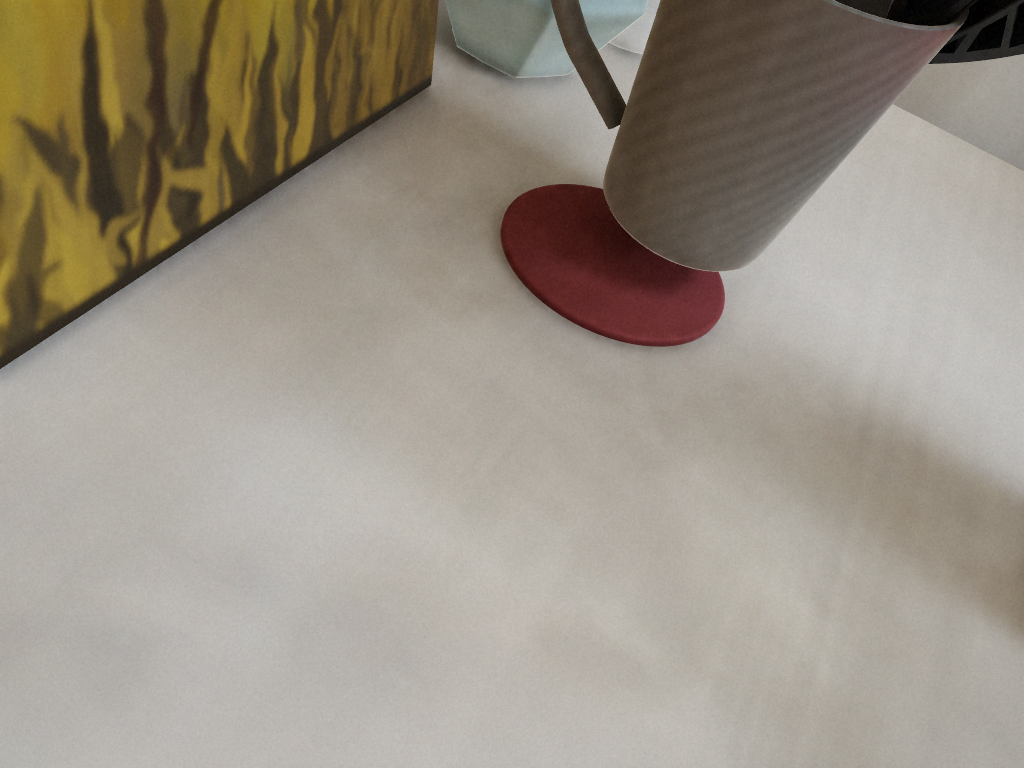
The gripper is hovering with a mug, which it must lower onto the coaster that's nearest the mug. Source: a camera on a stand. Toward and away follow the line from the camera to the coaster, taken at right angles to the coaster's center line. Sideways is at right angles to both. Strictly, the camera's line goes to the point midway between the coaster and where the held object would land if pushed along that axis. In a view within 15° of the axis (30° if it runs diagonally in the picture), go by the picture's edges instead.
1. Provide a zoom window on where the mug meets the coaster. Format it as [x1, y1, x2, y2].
[420, 0, 890, 470]
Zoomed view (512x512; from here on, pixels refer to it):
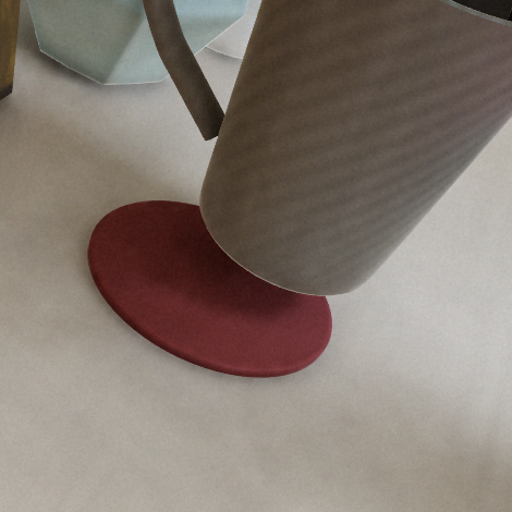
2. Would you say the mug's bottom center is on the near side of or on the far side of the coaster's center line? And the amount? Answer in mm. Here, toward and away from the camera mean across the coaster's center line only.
13 mm to the far side
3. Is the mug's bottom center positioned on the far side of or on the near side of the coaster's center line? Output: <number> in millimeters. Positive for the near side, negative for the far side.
-13
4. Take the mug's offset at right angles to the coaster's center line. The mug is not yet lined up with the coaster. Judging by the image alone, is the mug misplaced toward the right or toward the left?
Toward the right
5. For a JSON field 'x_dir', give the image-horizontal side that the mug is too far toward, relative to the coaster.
right
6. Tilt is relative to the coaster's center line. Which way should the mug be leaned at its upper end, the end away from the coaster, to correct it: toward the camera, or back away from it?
Back away from it
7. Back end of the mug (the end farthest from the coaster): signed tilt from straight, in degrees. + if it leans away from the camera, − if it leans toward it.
-3.1°
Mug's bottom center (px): [285, 233]
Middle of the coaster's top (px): [213, 279]
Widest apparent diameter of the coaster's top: 261 px
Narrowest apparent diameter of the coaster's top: 142 px
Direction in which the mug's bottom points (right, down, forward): [-0.30, 0.64, 0.71]
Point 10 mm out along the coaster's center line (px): [225, 256]
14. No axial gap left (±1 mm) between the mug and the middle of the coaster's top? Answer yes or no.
No
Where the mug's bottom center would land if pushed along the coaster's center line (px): [260, 280]
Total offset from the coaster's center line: 19 mm
